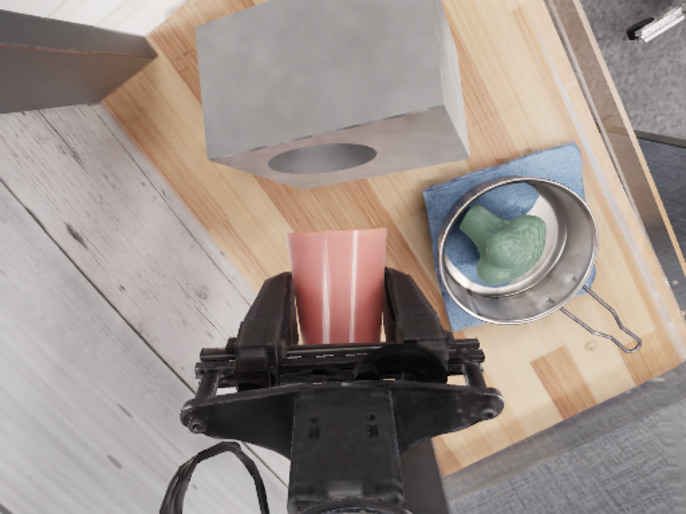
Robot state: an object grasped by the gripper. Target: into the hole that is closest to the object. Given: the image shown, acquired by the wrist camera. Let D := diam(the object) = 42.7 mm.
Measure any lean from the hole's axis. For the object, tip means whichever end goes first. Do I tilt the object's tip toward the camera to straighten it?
No.
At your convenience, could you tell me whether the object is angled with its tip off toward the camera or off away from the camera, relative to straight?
Toward
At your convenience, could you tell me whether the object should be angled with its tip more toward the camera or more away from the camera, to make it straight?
Away
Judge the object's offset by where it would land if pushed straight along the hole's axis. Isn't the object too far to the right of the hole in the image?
Yes
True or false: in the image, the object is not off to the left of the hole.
True
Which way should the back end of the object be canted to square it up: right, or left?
It should be canted right.
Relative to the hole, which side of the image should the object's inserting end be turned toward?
Left
